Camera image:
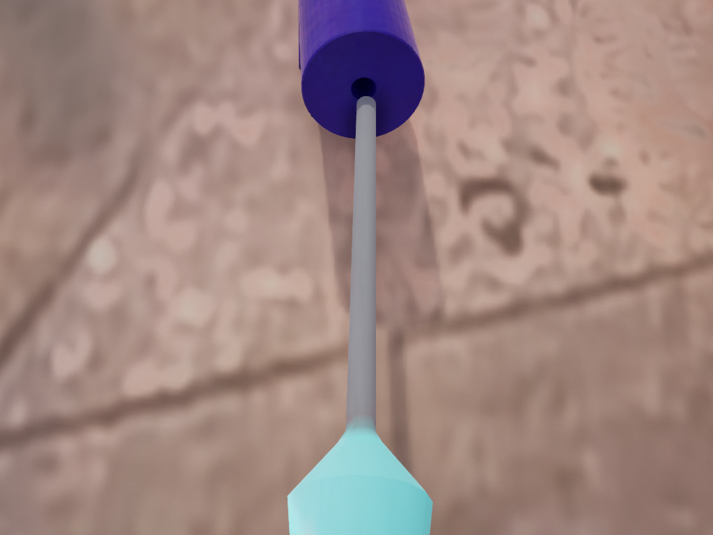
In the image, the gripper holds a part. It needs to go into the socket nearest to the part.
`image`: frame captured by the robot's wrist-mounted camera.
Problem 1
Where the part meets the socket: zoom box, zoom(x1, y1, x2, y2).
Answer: zoom(300, 70, 420, 190)
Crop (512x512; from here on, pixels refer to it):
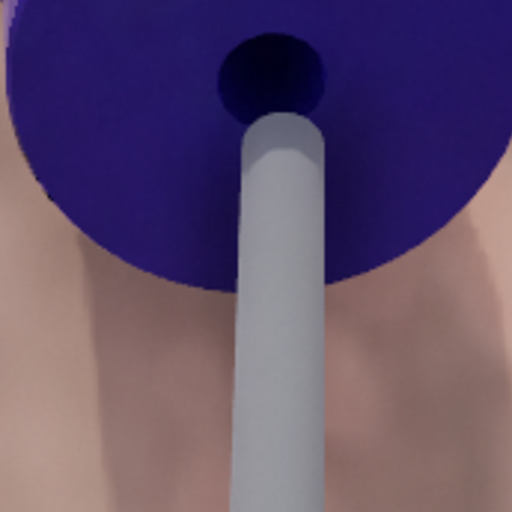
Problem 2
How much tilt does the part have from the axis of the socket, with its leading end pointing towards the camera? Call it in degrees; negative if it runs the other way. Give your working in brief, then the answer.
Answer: Leading end at (283, 147)
30 mm back along its center line: (277, 463)
If it were straight, that would be at (330, 454)
The difference has a component of 1.2 px away from the camera
At about 13.77 px/mm, that's 1.2 / 13.77 = 0.1 mm
Its rear end leans asin(0.1 / 30) = 0° that way
=> 0
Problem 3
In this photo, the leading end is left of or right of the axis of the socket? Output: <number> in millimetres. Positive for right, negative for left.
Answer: 0.1
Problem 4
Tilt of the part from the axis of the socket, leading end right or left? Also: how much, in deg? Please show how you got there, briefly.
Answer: Leading end at (283, 147)
30 mm back along its center line: (277, 463)
If it were straight, that would be at (330, 454)
The difference has a component of 53.8 px left
At about 18.05 px/mm, that's 53.8 / 18.05 = 3.0 mm
Its rear end leans asin(3.0 / 30) = 6° that way, so its leading end points right
=> 6 degrees right
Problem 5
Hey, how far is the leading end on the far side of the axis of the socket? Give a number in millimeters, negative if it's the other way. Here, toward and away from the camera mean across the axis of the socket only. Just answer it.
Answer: 2.7
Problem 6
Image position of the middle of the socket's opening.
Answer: (271, 81)
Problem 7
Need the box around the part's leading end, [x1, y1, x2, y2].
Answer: [242, 112, 323, 181]
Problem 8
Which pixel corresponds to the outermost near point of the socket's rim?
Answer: (264, 33)
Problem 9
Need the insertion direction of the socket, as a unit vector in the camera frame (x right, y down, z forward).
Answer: [-0.08, -0.74, 0.66]
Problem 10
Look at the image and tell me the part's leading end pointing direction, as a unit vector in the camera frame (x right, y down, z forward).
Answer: [0.02, -0.76, 0.65]
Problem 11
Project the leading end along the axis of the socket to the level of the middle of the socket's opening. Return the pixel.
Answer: (278, 118)
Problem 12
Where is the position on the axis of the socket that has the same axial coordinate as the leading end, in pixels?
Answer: (276, 110)
